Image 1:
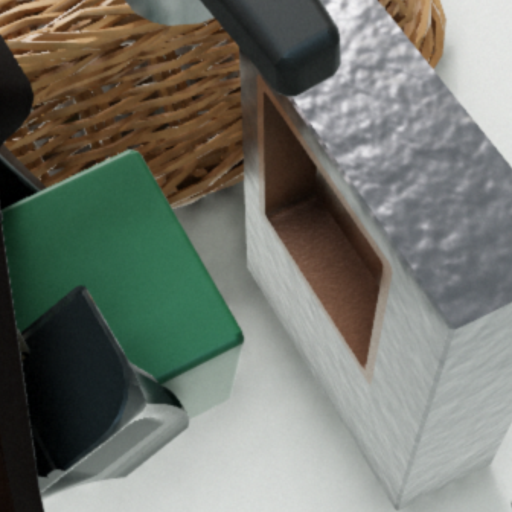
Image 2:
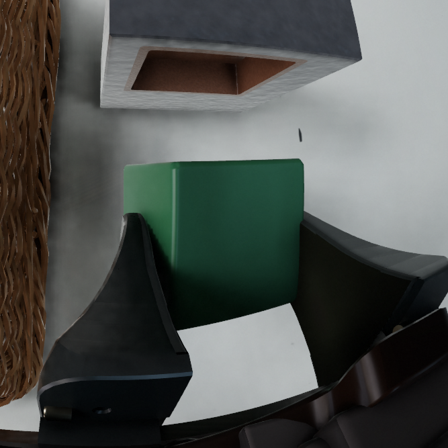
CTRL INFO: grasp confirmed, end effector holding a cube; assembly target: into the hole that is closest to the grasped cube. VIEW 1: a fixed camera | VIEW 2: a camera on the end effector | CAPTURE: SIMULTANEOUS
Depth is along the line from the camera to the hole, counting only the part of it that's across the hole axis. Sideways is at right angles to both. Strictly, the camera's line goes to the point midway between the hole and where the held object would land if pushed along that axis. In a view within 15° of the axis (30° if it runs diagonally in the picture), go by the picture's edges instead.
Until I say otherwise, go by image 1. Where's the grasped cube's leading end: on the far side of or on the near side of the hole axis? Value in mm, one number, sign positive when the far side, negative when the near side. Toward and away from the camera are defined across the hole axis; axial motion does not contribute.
-3.9
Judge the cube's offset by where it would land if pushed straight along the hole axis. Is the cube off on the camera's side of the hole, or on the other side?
the camera's side
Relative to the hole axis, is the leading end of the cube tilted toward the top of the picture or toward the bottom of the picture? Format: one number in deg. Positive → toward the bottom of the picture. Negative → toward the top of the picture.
-1
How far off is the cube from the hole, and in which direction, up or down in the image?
3.5 mm up
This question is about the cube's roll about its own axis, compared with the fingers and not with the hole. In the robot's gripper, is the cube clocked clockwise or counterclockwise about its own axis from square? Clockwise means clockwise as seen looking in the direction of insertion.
Clockwise
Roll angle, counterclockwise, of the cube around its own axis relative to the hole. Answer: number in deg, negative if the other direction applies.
-11
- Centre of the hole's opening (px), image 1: (316, 236)
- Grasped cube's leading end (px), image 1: (188, 278)
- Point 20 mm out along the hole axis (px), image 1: (240, 271)
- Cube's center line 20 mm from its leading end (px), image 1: (110, 317)
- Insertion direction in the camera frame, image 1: [0.90, -0.41, 0.12]
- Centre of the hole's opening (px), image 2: (204, 77)
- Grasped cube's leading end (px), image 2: (207, 162)
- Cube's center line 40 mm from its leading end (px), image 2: (205, 271)
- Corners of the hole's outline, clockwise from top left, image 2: (149, 49), (297, 62), (238, 94), (130, 89)
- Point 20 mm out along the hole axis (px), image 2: (206, 128)
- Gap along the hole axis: 32.7 mm
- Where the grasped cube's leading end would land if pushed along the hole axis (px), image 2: (205, 73)
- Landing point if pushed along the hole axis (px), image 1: (314, 220)
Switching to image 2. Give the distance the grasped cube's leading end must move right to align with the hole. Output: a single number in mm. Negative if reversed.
-0.5
